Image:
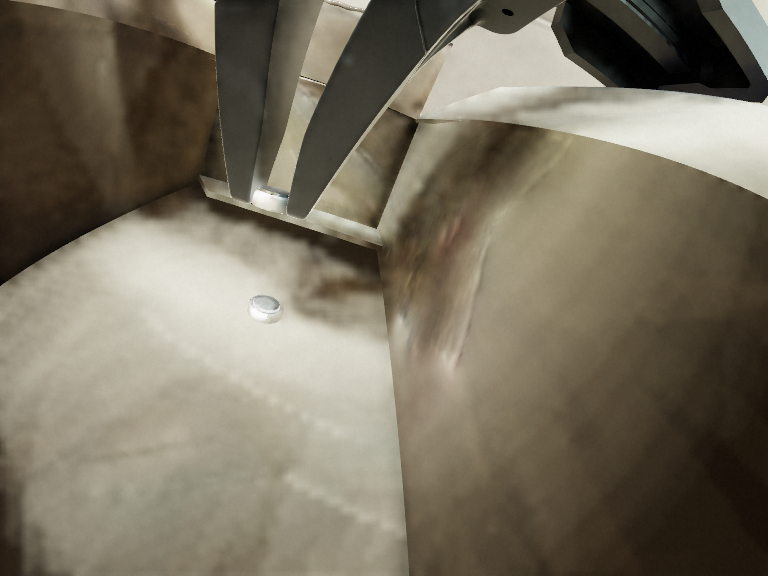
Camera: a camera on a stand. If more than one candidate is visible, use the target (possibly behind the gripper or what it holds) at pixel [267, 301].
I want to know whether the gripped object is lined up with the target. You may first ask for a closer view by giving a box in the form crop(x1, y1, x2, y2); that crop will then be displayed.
crop(150, 160, 350, 360)
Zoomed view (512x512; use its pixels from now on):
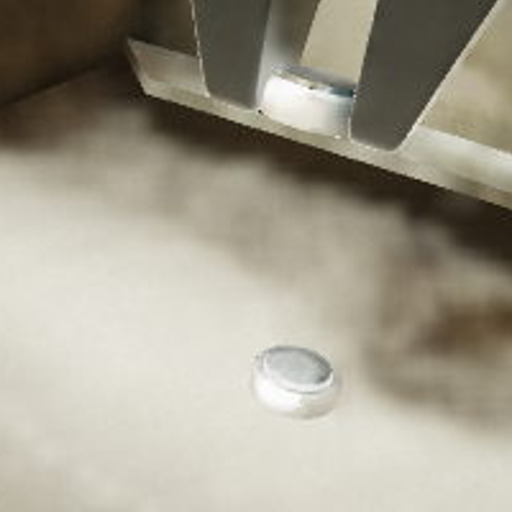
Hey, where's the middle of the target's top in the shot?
[299, 363]
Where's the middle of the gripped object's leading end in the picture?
[312, 120]
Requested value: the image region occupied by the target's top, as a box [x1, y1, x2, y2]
[255, 338, 342, 389]
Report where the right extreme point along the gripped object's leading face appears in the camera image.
[366, 134]
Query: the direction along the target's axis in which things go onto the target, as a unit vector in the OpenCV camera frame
[-0.35, 0.84, 0.40]
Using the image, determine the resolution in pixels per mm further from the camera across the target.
5.7
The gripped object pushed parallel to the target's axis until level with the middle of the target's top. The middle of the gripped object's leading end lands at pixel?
[254, 384]
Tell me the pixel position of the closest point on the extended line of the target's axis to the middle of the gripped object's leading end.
[362, 115]
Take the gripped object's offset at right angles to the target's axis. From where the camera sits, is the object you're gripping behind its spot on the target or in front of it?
In front
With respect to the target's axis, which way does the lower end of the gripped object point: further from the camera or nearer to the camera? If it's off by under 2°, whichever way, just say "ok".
nearer
